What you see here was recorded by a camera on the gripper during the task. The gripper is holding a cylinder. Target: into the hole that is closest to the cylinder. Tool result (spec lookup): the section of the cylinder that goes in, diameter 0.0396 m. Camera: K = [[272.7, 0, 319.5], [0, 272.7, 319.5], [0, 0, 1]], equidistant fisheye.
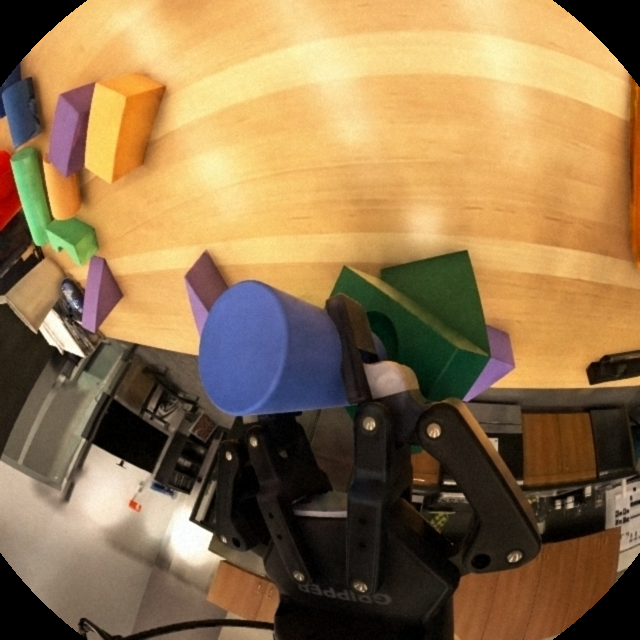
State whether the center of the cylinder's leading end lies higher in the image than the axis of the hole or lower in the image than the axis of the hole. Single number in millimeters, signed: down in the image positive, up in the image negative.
8
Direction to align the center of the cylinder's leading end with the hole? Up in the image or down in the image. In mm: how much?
8 mm up
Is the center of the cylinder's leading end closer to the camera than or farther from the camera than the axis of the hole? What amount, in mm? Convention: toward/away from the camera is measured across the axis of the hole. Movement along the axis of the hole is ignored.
0 mm
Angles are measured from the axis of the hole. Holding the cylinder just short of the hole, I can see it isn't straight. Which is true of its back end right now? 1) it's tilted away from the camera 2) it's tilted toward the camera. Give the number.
2
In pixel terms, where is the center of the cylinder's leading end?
[351, 365]
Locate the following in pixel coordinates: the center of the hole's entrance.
[367, 352]
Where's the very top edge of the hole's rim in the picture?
[373, 310]
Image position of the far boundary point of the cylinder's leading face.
[319, 358]
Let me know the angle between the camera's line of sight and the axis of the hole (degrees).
49
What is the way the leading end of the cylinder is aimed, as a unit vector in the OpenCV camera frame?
[0.54, 0.22, 0.81]
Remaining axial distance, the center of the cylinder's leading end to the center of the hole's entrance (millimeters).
9 mm
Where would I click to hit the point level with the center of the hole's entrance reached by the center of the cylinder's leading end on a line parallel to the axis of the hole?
[364, 367]
